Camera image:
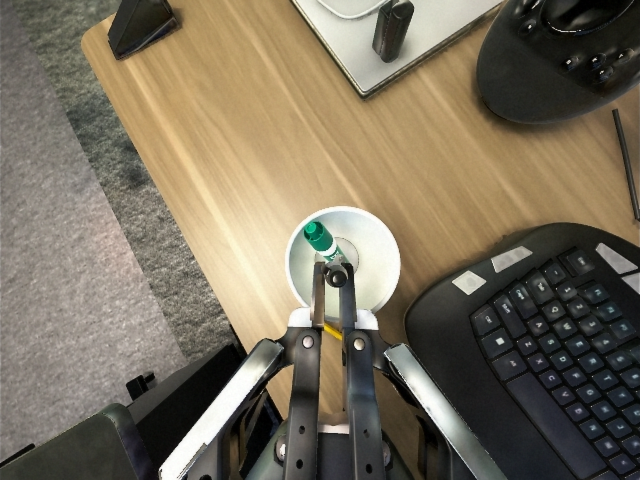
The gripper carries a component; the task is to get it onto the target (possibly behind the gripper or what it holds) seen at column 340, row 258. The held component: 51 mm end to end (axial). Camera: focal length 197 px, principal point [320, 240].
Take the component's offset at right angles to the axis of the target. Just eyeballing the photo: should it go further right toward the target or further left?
It should go further right.

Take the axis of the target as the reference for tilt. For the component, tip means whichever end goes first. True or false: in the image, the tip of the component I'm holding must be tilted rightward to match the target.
True

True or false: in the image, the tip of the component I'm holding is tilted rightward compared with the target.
False

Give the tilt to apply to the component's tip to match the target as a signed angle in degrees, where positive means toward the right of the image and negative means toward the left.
+2°

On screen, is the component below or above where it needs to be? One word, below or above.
below

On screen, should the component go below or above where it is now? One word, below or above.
above

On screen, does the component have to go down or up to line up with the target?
Up
